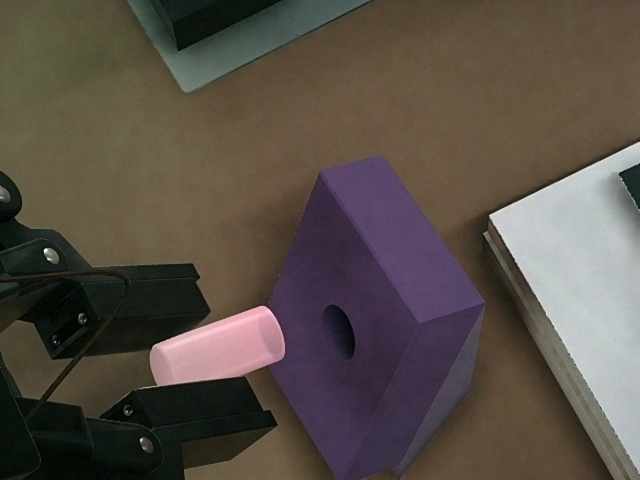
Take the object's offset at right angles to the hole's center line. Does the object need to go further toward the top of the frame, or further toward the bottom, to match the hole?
Further toward the bottom

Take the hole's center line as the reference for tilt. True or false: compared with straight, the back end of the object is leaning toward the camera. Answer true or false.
false

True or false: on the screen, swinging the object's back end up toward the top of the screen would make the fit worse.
False

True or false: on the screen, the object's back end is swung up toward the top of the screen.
False

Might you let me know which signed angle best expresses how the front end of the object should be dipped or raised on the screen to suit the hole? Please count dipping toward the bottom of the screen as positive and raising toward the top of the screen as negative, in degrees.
+3.4°

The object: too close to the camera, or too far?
Too close
